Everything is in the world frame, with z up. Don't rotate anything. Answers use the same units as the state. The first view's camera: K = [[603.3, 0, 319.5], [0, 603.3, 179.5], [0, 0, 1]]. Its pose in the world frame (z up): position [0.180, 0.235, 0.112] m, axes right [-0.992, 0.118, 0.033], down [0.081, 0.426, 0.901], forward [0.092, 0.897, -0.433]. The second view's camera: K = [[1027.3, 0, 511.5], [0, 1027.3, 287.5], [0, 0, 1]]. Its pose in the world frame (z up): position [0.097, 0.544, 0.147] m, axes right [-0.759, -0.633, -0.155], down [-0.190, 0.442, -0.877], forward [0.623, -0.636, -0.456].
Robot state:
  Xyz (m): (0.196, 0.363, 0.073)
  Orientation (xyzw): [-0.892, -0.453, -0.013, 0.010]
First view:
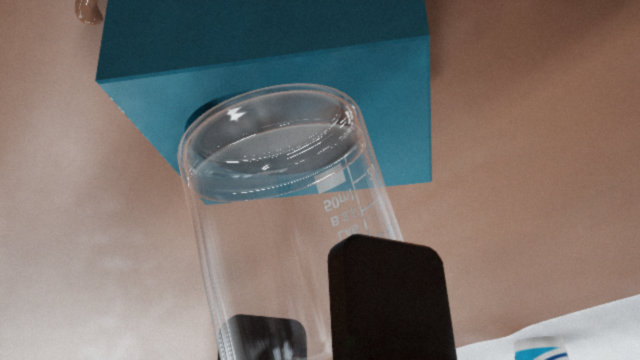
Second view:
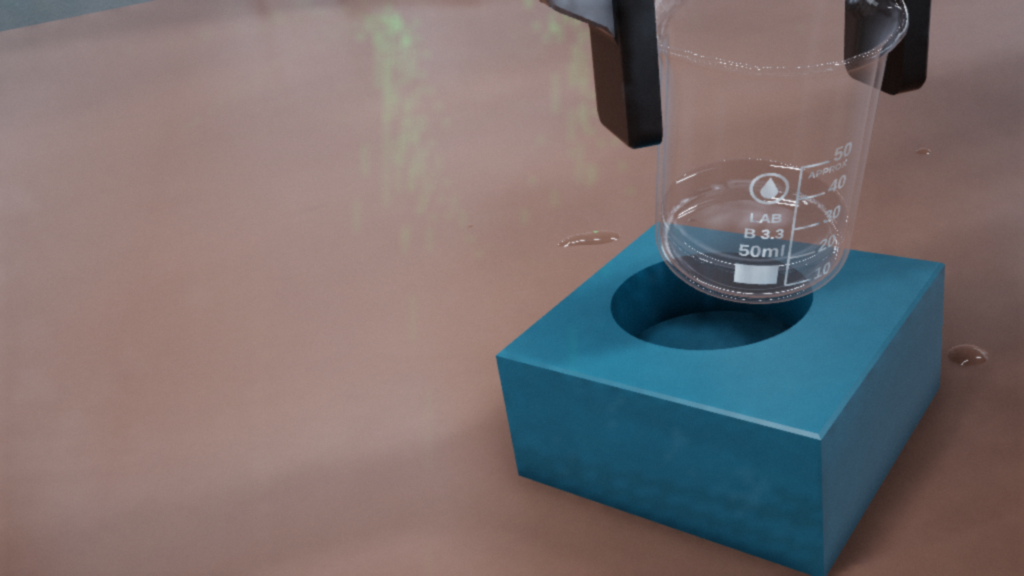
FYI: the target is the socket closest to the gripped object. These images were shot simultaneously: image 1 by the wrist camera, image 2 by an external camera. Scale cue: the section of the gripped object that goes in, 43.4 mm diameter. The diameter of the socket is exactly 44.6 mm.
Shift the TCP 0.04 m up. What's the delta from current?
(0.000, 0.000, 0.040)
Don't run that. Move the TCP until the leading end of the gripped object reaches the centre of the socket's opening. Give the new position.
(0.198, 0.378, 0.068)
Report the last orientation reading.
[-0.892, -0.453, -0.013, 0.010]
